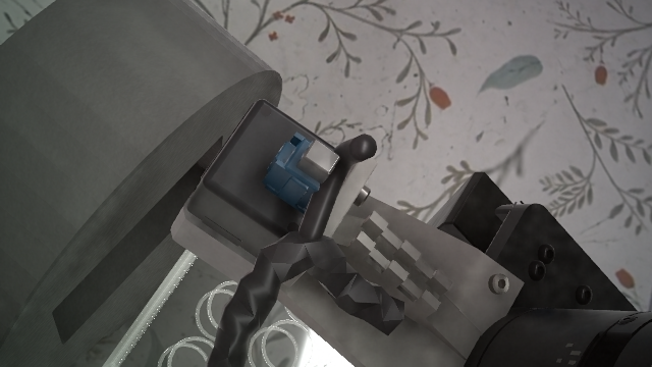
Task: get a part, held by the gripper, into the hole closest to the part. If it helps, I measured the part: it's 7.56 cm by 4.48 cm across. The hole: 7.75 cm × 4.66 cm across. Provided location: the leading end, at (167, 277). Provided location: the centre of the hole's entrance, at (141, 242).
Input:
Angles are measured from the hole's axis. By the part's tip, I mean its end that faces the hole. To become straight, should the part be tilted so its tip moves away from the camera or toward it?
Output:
It should be tilted so its tip moves away from the camera.
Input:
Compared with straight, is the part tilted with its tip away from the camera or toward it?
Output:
It's tilted with its tip toward the camera.
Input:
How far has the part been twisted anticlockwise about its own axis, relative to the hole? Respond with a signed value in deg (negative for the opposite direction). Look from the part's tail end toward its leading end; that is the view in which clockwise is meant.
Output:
-1
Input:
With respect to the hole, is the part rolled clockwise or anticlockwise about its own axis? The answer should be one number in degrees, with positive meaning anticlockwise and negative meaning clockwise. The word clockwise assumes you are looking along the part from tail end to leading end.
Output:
-1
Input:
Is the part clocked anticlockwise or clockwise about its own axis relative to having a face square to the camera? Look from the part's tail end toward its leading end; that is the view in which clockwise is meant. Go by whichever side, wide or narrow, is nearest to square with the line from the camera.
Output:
clockwise
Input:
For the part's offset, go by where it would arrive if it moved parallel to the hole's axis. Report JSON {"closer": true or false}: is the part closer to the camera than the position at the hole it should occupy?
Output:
{"closer": false}
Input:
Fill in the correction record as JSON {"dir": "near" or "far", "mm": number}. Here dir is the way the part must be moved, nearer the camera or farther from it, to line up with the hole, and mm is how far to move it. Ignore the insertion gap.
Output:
{"dir": "near", "mm": 13.5}
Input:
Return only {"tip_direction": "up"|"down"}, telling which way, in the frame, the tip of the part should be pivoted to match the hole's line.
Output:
{"tip_direction": "up"}
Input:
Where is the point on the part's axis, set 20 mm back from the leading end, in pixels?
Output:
(215, 312)
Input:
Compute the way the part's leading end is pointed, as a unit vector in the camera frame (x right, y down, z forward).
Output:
[-0.80, -0.59, -0.10]
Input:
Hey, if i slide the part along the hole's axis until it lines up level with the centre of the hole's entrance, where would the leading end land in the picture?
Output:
(141, 254)
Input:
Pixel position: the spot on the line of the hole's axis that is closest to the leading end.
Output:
(167, 265)
